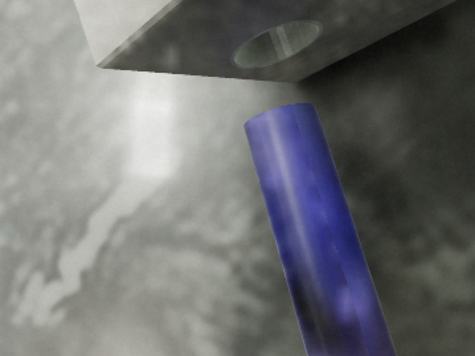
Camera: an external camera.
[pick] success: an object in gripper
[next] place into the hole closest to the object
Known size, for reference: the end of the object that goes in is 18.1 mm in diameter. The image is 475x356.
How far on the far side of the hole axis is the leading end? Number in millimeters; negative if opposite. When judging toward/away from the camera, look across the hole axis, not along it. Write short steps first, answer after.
Leading end at (279, 116), hole at (276, 46)
Gap along the axis ≈ 15.6 mm
Pushed straight in, it lands at (257, 55)
Its miss has a component of 1.3 px farther from the camera
Scale that way ≈ 1.44 px/mm
Offset = 1.3 / 1.44 = 0.9 mm
Answer: +0.9

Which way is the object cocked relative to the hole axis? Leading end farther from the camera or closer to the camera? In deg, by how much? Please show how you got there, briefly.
If it were straight, the object would be seen about 82° from end-on
It's seen about 73° from end-on
Its tail end leans 82 - 73 = 9° closer to the camera, so its leading end points farther from the camera
Answer: 9° farther

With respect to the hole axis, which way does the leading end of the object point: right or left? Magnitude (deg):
2° right

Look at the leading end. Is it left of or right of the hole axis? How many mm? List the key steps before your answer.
Leading end at (279, 116), hole at (276, 46)
Gap along the axis ≈ 15.6 mm
Pushed straight in, it lands at (257, 55)
Its miss has a component of 21.2 px left
Scale that way ≈ 4.22 px/mm
Offset = 21.2 / 4.22 = 5.0 mm
Answer: 5.0 mm left

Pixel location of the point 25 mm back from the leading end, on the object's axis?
(313, 220)

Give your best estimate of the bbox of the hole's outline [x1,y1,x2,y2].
[234, 22, 319, 66]

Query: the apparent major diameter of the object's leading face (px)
75

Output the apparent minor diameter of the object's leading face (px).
23

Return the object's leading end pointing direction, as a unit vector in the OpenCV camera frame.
[-0.30, -0.93, 0.21]

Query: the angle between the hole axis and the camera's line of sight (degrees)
71
